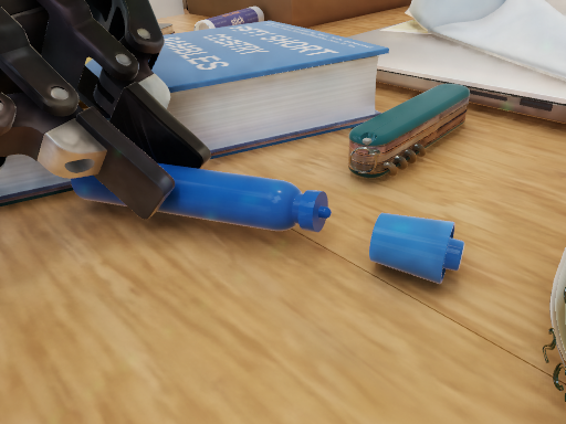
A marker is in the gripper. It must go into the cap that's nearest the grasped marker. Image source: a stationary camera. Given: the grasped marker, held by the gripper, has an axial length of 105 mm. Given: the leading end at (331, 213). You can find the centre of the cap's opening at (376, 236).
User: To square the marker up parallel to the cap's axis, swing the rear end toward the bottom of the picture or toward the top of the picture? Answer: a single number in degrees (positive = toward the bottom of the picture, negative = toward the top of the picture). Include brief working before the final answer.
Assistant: Leading end at (331, 213)
50 mm back along its center line: (199, 193)
If it were straight, that would be at (199, 184)
The difference has a component of 8.5 px toward the bottom of the picture
At about 2.81 px/mm, that's 8.5 / 2.81 = 3.0 mm
Its rear end leans asin(3.0 / 50) = 3° that way, so its leading end points toward the top of the picture
So: -3

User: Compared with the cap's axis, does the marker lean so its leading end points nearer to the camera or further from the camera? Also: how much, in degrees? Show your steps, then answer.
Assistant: Leading end at (331, 213)
50 mm back along its center line: (199, 193)
If it were straight, that would be at (199, 184)
The difference has a component of 2.2 px further from the camera
At about 1.63 px/mm, that's 2.2 / 1.63 = 1.3 mm
Its rear end leans asin(1.3 / 50) = 1° that way, so its leading end points nearer to the camera
So: Nearer, 1°

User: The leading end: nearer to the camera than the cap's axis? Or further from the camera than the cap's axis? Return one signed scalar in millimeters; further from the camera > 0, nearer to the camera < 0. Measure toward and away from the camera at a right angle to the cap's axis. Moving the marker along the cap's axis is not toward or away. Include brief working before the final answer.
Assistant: Leading end at (331, 213), cap at (376, 236)
Gap along the axis ≈ 14.1 mm
Pushed straight in, it lands at (375, 223)
Its miss has a component of 4.1 px nearer to the camera
Scale that way ≈ 0.71 px/mm
Offset = 4.1 / 0.71 = 5.8 mm
So: -5.8
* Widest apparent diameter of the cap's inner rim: 46 px
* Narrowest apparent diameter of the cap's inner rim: 10 px
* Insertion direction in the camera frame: [0.89, 0.20, -0.40]
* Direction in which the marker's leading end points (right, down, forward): [0.89, 0.14, -0.43]
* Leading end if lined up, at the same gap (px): (333, 227)
